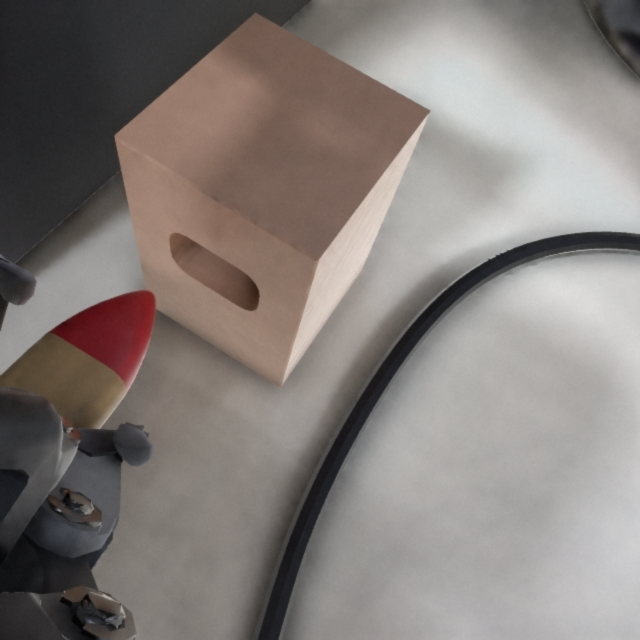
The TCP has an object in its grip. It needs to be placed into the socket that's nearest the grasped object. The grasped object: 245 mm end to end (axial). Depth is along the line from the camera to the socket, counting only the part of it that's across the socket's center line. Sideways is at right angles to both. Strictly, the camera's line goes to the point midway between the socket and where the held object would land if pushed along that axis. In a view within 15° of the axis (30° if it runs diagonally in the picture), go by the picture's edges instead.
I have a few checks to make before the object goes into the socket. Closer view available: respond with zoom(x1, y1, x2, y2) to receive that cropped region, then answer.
zoom(50, 100, 360, 410)
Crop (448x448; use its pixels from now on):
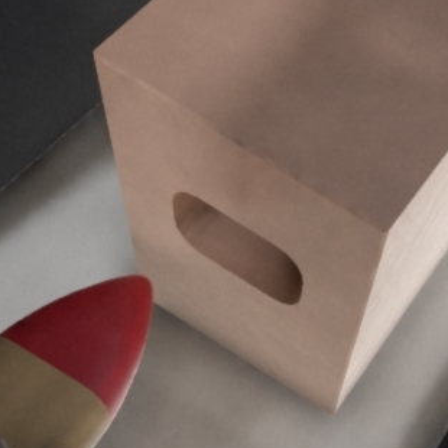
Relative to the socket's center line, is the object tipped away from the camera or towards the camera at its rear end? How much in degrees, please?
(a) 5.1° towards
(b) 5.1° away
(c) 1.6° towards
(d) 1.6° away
a
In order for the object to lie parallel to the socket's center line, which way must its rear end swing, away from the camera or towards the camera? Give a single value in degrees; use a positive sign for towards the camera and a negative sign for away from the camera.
-5.1
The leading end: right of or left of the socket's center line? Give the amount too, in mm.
Left, 8.9 mm
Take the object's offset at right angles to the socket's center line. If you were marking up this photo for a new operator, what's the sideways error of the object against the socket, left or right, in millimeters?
Left, 8.9 mm
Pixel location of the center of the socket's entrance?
(237, 250)
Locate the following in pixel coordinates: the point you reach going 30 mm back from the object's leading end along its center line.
(32, 404)
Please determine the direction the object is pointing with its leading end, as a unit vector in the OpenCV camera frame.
[0.47, -0.70, 0.54]
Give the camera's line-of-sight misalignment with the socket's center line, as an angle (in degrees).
65.3°
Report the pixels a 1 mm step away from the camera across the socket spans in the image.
2.2
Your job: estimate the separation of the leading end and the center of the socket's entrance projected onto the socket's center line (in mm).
15.1 mm
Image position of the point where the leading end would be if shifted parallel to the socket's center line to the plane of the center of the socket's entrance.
(196, 224)
